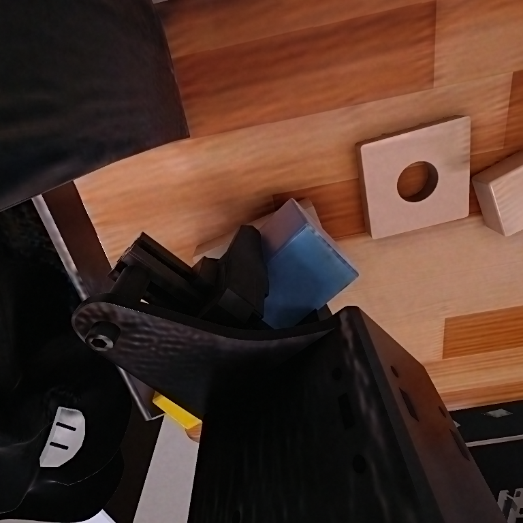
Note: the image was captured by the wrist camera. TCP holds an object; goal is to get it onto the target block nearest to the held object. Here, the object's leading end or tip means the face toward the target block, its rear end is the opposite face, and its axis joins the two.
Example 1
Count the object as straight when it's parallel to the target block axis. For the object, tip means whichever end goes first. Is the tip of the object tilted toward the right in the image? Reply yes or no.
no

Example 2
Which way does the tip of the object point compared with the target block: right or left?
Left

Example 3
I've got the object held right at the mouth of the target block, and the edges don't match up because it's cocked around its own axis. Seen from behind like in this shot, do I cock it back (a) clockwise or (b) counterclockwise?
a
